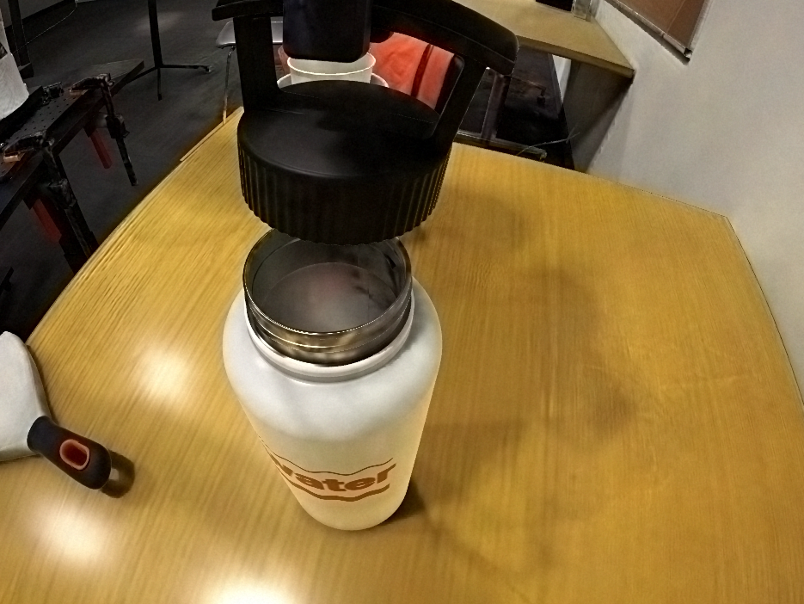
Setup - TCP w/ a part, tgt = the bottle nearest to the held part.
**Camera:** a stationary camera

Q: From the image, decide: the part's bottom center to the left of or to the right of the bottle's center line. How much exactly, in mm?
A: 6.0 mm right
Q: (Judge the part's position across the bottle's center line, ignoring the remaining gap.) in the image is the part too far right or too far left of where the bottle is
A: too far right
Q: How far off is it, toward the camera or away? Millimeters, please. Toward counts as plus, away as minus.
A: -20.1 mm
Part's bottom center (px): [340, 179]
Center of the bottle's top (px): [326, 264]
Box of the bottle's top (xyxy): [242, 210, 411, 336]
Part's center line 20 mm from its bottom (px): [345, 127]
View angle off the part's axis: 55°
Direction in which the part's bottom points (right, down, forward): [-0.22, 0.69, 0.68]
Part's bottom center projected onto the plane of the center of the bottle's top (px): [341, 225]
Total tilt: 4°
